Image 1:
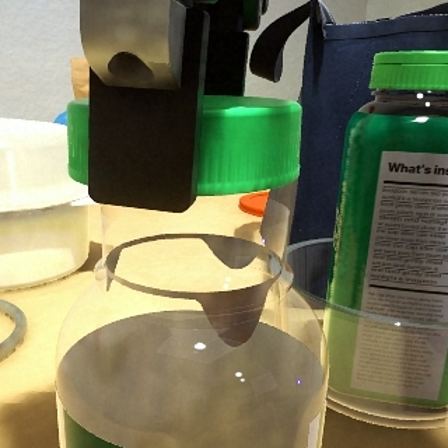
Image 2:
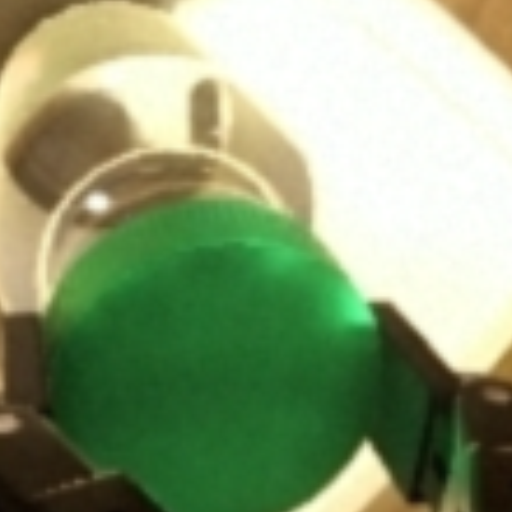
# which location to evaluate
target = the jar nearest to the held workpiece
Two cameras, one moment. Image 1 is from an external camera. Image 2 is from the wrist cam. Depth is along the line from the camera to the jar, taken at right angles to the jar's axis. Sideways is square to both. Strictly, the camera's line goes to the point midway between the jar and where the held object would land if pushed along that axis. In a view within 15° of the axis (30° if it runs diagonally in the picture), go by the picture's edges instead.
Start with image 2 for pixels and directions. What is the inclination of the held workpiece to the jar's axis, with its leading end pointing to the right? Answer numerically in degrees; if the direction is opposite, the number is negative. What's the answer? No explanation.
-1.0

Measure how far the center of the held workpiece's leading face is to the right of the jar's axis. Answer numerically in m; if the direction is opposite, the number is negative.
0.0003

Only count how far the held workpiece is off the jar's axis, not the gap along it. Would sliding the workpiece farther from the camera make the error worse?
Yes

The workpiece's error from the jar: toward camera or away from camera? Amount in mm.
Away from camera, 3.3 mm.
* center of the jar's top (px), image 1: (193,265)
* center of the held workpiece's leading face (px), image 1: (183,170)
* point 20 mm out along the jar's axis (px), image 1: (195,195)
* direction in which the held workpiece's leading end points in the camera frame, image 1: [-0.01, 0.94, 0.34]
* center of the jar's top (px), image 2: (171,279)
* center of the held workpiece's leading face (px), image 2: (201,355)
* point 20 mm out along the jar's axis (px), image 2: (188,323)
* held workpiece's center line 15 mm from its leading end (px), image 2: (218,398)
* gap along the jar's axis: 0.0270 m
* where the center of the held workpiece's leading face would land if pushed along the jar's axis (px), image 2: (178,291)
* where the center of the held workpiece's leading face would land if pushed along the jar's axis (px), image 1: (182,266)
